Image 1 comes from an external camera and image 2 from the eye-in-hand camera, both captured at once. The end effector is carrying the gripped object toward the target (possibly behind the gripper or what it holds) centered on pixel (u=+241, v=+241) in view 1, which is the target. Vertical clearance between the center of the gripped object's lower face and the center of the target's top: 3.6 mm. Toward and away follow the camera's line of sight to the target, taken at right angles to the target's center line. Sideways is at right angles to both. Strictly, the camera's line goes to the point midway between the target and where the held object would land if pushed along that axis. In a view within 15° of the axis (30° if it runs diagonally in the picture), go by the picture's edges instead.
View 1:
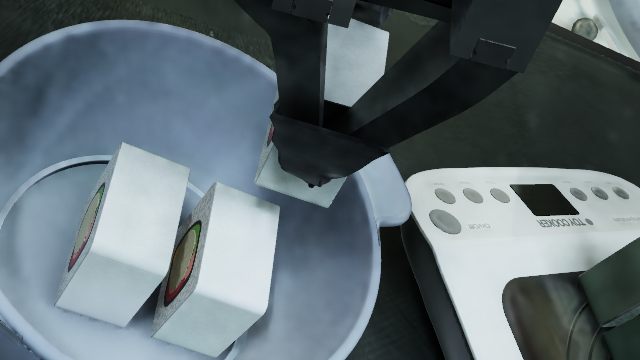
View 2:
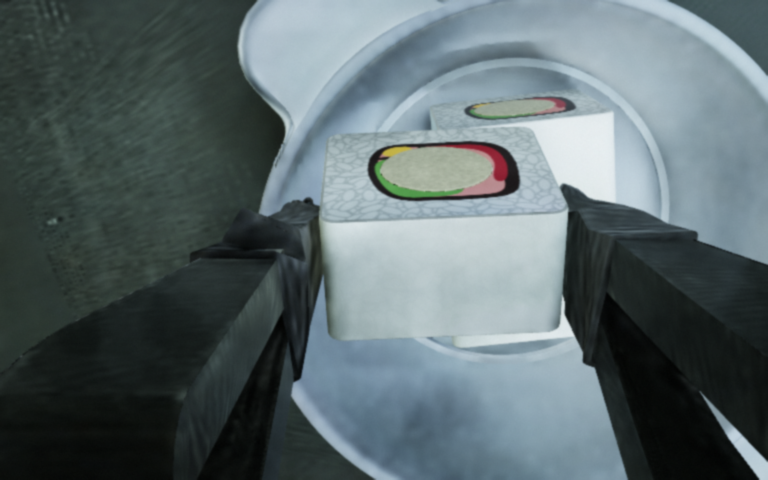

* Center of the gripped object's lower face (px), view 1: (251, 172)
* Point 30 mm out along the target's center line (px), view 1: (290, 188)
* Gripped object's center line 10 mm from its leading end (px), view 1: (261, 151)
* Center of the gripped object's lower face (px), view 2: (426, 193)
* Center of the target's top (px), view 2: (528, 170)
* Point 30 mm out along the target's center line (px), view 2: (557, 208)
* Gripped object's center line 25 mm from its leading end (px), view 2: (435, 249)
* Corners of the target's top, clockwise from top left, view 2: (440, 131), (610, 111), (614, 209), (450, 228)
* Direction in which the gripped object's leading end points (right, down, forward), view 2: [-0.02, -0.46, 0.89]
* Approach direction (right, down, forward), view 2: [-0.01, -0.31, 0.95]
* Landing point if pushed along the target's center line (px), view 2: (425, 189)
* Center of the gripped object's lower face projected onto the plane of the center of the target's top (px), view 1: (246, 178)
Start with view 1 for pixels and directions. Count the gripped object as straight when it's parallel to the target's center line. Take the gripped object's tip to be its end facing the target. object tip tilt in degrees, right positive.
9
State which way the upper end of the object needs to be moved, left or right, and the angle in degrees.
Right, 9 degrees
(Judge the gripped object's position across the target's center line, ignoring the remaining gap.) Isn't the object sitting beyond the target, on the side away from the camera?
Yes
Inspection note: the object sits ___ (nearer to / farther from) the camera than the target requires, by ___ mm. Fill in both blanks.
Farther from, 19.6 mm
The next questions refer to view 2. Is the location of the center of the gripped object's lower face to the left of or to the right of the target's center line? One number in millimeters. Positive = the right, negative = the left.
-21.6
